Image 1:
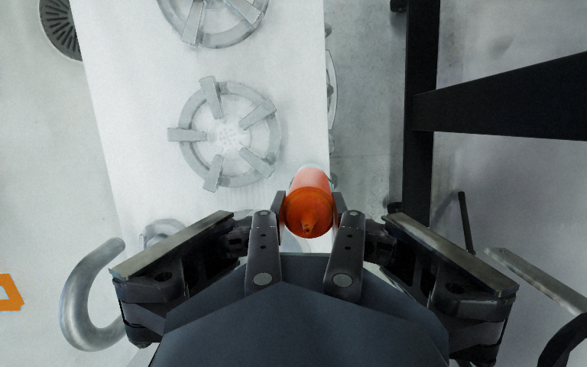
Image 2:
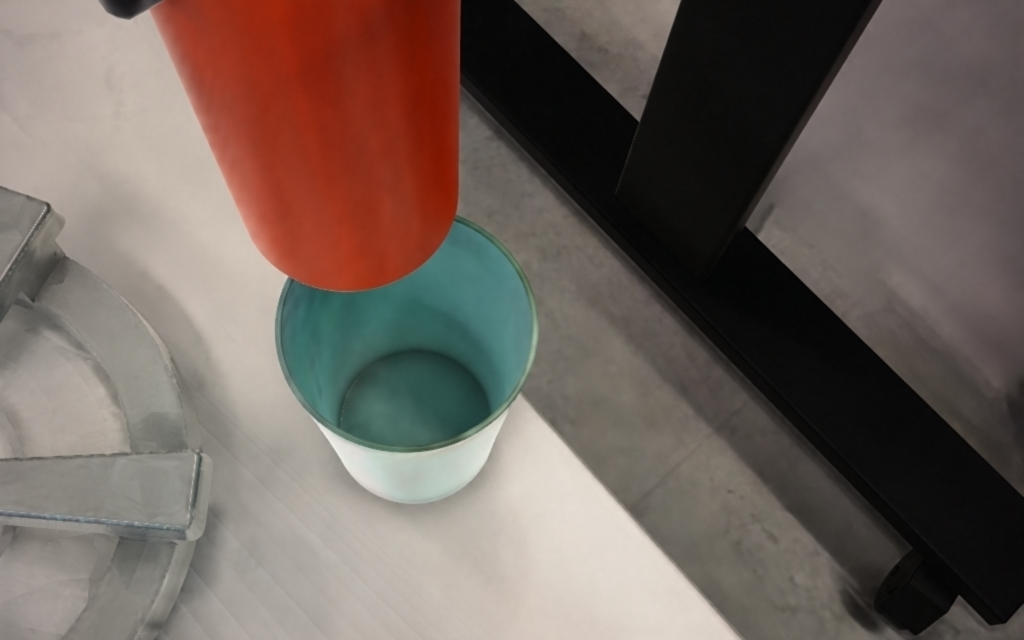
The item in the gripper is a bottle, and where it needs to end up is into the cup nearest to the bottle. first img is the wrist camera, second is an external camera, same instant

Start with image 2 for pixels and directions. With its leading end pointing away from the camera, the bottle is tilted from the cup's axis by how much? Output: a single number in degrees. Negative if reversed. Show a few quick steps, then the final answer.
Leading end at [351, 195]
30 mm back along its center line: [328, 86]
If it were straight, that would be at [333, 85]
The difference has a component of 0.1 px nearer to the camera
At about 6.44 px/mm, that's 0.1 / 6.44 = 0.0 mm
Its back end leans asin(0.0 / 30) = 0° that way
So: 0
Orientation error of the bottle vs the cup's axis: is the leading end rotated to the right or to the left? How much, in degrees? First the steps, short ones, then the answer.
Leading end at [351, 195]
30 mm back along its center line: [328, 86]
If it were straight, that would be at [333, 85]
The difference has a component of 4.7 px to the left
At about 7.69 px/mm, that's 4.7 / 7.69 = 0.6 mm
Its back end leans asin(0.6 / 30) = 1° that way, so its leading end points to the right
So: right, 1°
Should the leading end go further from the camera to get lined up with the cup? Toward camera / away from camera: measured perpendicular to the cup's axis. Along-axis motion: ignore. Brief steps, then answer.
Image 2: leading end at [351, 195], cup at [407, 323]
Image 1: leading end at [310, 184], cup at [310, 191]
Let g be the gap along the axis, d the offset away from image 2's camera, and s the offset to the right in image 2
s ≈ -6.8 mm
In image 2 it looks 20.9 mm out along the axis: 0.36 g + 0.93 d + 0.05 s = 20.9
In image 1 it looks -6.8 mm out along the axis: 0.26 g - 0.84 d + 0.48 s = -6.8
Solving: g = 26.7 mm, d = 12.5 mm
So: no
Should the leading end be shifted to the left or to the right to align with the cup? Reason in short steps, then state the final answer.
Leading end at [351, 195], cup at [407, 323]
Gap along the axis ≈ 26.7 mm
Pushed straight in, it lands at [362, 265]
Its miss has a component of 38.0 px to the left
Scale that way ≈ 5.56 px/mm
Offset = 38.0 / 5.56 = 6.8 mm
So: right
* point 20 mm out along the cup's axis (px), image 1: [310, 196]
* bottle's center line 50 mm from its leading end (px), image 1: [309, 198]
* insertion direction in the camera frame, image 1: [0.06, -0.23, 0.97]
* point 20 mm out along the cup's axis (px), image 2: [404, 278]
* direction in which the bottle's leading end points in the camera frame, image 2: [-0.05, 0.36, 0.93]
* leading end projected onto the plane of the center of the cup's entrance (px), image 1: [310, 178]
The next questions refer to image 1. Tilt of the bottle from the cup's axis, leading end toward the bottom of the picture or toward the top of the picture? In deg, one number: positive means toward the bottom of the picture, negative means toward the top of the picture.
1
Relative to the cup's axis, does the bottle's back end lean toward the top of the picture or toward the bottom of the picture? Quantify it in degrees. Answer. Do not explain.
up, 1°
